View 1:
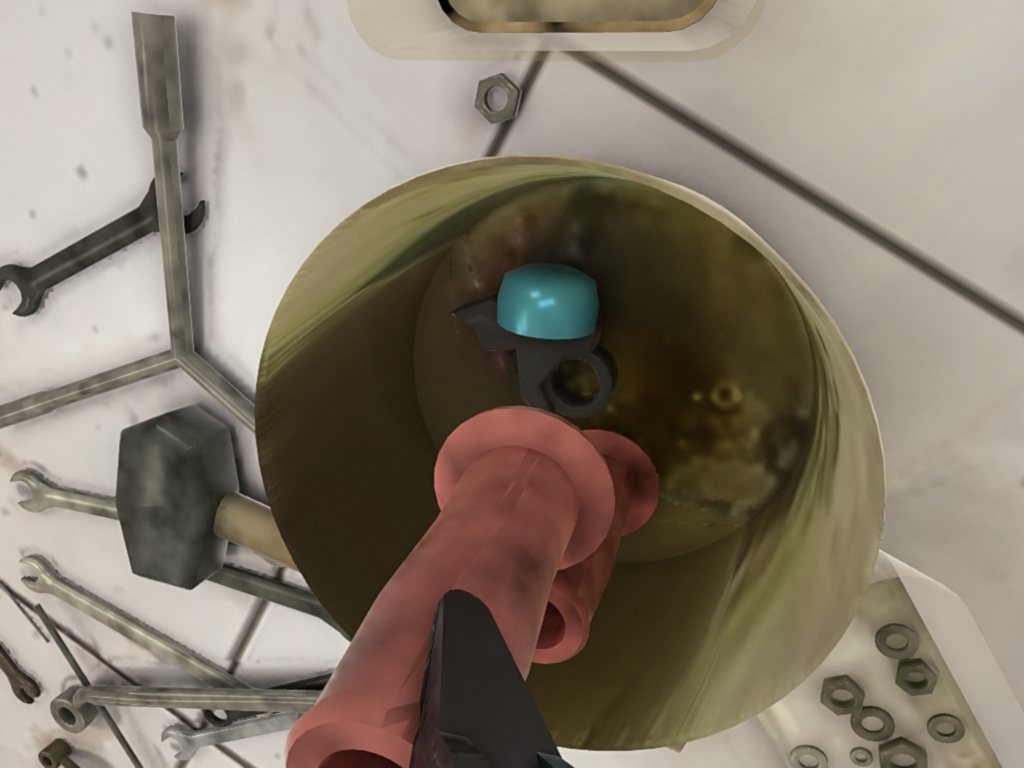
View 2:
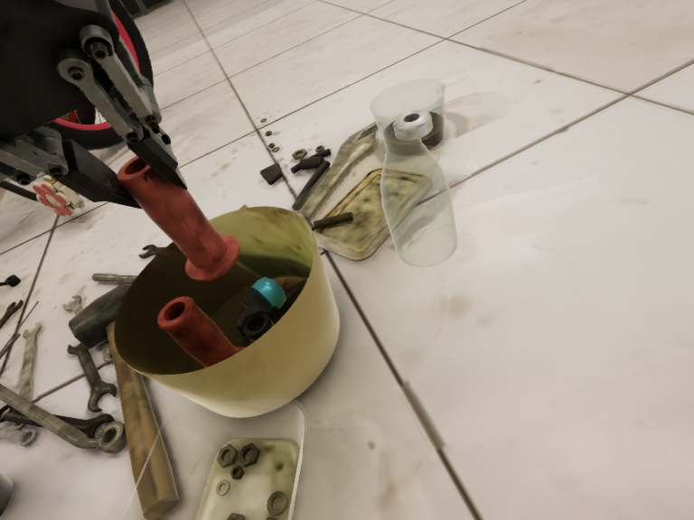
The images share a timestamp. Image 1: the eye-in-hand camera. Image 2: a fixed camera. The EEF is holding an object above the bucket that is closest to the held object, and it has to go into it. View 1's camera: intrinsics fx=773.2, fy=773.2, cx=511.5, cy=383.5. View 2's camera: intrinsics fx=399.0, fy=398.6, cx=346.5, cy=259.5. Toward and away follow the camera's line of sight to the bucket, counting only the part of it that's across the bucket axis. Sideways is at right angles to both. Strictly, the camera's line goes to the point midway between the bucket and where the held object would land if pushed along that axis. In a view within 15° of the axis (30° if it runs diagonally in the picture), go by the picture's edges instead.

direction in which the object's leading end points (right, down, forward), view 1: [0.26, -0.37, 0.89]
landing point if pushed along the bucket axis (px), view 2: (223, 271)
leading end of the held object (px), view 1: (525, 487)
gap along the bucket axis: 1.4 cm
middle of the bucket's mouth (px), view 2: (214, 277)
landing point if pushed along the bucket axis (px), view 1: (541, 463)
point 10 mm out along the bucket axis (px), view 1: (520, 507)
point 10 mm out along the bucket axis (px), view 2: (207, 268)
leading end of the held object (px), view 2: (214, 258)
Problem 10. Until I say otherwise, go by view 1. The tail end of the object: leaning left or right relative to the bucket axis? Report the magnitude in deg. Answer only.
4 deg right
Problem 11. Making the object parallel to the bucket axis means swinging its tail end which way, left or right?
left
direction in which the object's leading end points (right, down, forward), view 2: [0.28, 0.63, 0.72]
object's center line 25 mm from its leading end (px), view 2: (195, 235)
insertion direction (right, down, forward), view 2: [0.30, 0.68, 0.67]
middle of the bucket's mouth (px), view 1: (532, 489)
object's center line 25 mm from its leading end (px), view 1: (495, 546)
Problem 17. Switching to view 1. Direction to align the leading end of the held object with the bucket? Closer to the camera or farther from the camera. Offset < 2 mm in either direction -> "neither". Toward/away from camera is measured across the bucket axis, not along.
farther
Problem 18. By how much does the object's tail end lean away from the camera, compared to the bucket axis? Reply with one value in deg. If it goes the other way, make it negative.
+1
